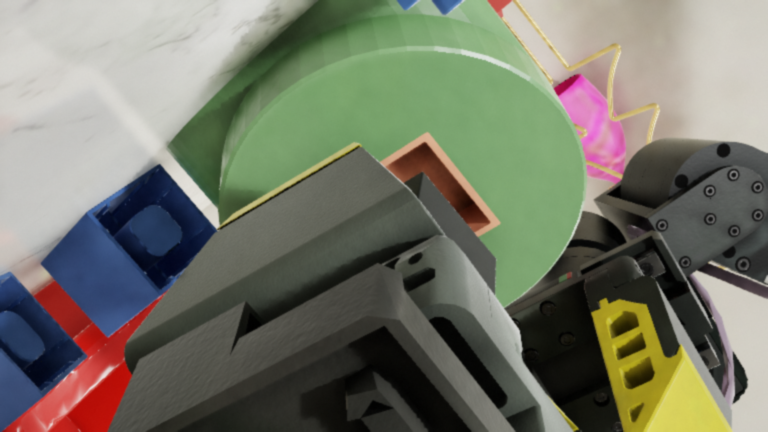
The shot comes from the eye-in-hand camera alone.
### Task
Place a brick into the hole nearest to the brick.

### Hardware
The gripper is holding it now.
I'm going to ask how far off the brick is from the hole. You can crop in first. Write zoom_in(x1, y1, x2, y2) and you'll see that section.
zoom_in(300, 70, 590, 360)
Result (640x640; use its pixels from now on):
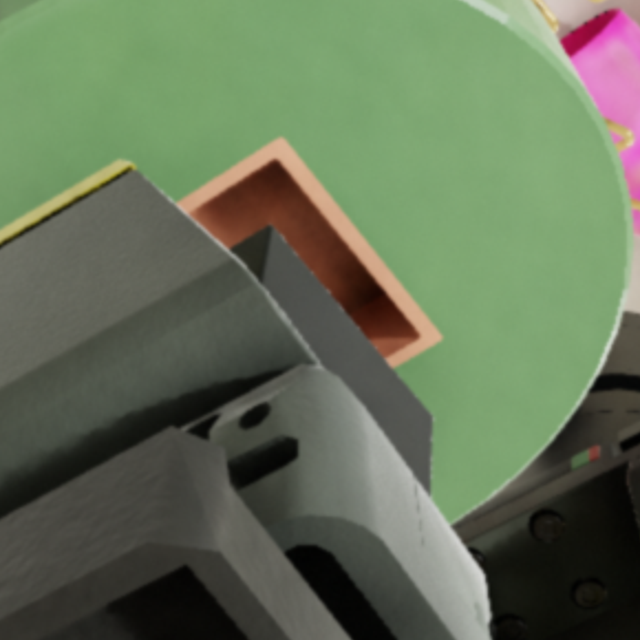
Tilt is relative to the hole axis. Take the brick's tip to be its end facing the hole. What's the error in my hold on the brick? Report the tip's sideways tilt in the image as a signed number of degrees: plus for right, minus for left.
13°
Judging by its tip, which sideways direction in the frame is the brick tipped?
Right
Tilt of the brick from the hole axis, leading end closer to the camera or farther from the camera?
Farther
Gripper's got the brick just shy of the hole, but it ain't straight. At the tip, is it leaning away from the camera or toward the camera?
Away
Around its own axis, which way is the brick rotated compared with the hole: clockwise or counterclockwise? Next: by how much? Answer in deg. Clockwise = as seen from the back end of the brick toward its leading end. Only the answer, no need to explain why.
4° counterclockwise
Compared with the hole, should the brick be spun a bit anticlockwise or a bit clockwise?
clockwise
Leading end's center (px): [244, 384]
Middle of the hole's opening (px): [234, 323]
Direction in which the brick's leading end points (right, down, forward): [0.14, -0.56, 0.82]
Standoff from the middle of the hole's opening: 11.2 mm
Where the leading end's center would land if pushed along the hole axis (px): [231, 324]
